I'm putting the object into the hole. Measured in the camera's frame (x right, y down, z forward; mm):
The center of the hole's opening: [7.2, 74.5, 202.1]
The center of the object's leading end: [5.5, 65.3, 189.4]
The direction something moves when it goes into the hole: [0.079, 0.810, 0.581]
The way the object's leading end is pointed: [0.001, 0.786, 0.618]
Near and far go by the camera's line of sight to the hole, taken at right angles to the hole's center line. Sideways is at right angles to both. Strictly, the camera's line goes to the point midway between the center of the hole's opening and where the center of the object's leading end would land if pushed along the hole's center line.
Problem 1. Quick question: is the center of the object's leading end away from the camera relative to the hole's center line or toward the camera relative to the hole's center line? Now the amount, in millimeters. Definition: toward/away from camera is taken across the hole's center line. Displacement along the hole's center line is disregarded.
Toward, 5 mm
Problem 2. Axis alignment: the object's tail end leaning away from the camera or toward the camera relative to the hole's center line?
Toward
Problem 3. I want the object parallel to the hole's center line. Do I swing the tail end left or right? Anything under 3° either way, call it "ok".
Left
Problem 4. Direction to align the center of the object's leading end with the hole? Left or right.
Right
